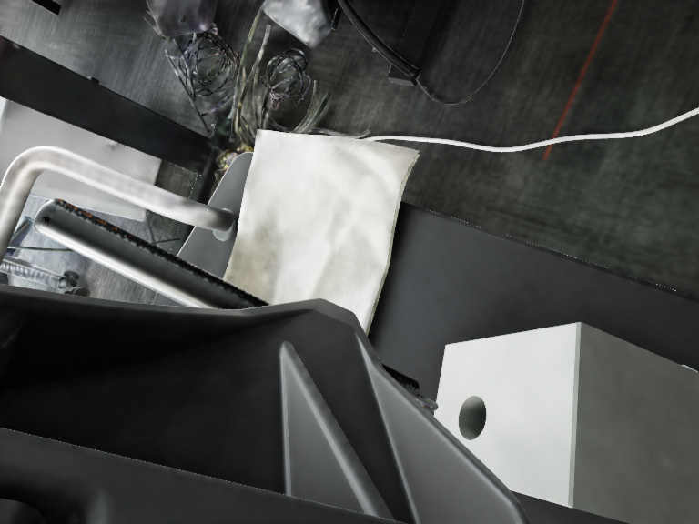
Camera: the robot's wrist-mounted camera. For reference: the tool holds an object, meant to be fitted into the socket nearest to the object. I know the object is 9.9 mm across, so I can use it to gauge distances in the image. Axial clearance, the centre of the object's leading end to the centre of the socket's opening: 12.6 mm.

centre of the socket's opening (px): (471, 417)

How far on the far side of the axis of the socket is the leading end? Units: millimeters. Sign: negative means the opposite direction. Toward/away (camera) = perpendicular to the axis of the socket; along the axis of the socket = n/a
-2

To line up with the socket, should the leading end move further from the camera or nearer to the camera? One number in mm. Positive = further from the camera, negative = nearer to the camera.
2
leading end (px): (437, 408)
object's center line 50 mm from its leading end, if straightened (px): (265, 353)

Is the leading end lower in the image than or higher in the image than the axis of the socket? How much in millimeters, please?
0 mm
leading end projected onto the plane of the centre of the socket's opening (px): (474, 419)
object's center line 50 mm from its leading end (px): (276, 327)
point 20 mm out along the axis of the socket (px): (412, 398)
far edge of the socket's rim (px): (459, 413)

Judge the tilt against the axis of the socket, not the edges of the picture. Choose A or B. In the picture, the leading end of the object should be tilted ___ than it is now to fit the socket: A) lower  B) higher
B
